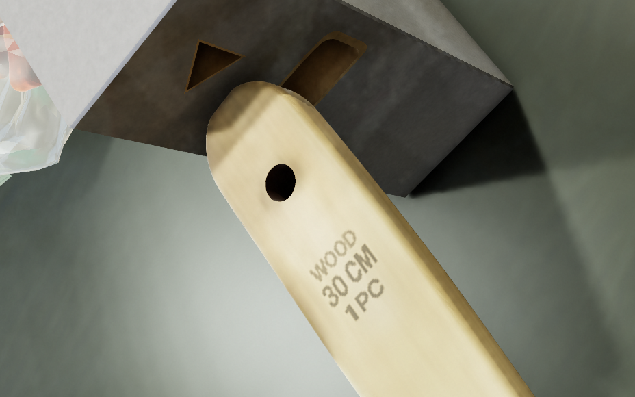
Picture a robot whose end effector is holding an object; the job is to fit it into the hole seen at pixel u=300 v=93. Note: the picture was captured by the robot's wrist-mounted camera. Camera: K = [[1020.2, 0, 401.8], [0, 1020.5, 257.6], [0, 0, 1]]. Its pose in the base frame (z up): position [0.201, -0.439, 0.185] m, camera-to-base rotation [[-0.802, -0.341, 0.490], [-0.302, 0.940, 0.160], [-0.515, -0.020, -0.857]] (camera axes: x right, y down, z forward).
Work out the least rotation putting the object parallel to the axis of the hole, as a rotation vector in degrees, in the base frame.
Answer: [-2, -4, -2]
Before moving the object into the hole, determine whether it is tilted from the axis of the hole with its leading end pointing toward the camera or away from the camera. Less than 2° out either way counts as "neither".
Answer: away
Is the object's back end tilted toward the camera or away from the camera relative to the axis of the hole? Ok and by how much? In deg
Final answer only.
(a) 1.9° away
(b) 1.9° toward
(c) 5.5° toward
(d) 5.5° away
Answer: c
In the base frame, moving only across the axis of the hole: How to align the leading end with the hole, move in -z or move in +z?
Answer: -z
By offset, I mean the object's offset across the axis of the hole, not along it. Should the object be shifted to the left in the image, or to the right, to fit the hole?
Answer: It should be shifted to the right.
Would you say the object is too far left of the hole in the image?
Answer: Yes
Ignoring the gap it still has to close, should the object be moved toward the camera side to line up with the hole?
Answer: No
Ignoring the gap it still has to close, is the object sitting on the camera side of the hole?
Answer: Yes
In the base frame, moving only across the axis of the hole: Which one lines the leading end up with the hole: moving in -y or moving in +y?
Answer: -y
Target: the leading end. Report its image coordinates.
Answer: (233, 104)
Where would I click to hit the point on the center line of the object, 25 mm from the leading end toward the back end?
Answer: (302, 200)
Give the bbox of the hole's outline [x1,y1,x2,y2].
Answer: [237, 35, 362, 145]
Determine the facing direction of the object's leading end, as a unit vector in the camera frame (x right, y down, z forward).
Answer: [-0.54, -0.72, 0.44]
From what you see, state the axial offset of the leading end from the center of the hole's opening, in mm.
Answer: 3.5
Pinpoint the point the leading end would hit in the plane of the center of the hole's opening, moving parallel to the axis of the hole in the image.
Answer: (224, 91)
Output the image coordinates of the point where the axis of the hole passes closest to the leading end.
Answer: (309, 105)
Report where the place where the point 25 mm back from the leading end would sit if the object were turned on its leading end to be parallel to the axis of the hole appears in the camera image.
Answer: (306, 206)
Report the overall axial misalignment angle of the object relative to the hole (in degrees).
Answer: 5.5
